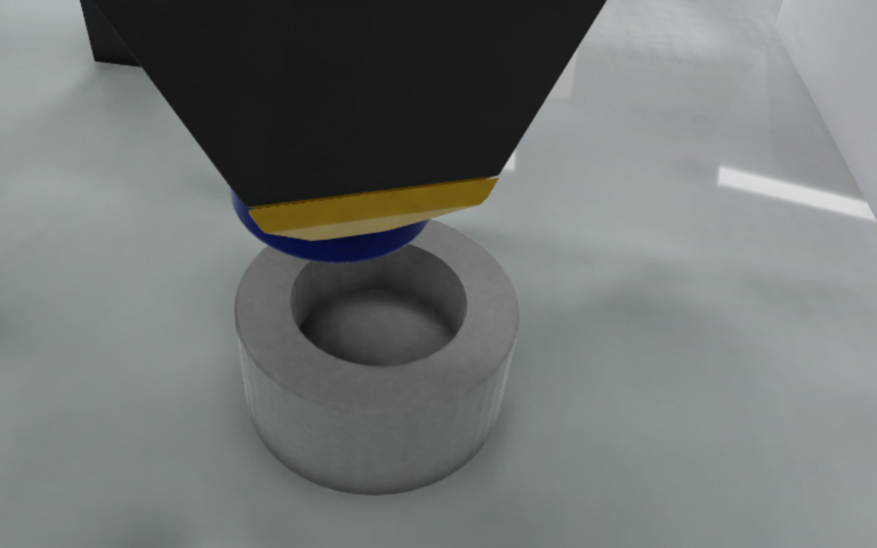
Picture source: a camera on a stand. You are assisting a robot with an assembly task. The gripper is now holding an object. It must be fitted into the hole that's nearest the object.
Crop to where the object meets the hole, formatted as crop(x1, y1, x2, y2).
crop(120, 90, 560, 530)
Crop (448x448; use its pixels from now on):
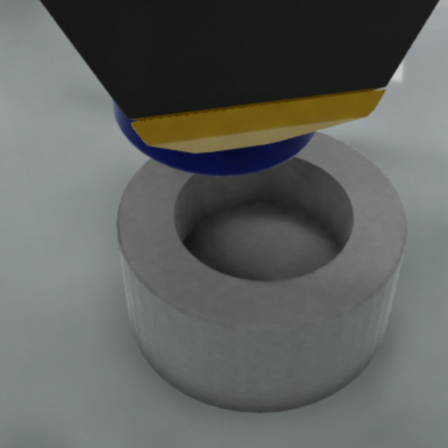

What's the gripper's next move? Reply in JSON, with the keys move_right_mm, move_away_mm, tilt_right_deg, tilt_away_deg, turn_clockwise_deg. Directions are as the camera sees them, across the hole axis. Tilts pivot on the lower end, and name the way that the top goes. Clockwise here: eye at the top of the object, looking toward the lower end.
{"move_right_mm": 11.0, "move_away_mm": 2.4, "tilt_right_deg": -3, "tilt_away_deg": 1, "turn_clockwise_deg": 0}

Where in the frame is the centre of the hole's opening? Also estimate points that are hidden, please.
x=264, y=211

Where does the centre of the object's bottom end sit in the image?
x=218, y=111

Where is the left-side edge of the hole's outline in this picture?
x=173, y=210

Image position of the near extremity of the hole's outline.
x=265, y=281

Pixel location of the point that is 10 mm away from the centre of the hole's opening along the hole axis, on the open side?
x=266, y=182

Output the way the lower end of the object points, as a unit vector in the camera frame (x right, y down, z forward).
[-0.13, 0.71, 0.69]

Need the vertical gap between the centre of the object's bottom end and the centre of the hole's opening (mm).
33.0 mm

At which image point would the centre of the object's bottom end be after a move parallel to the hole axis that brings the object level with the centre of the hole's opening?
x=219, y=217

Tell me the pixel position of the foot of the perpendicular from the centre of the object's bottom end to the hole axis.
x=269, y=105
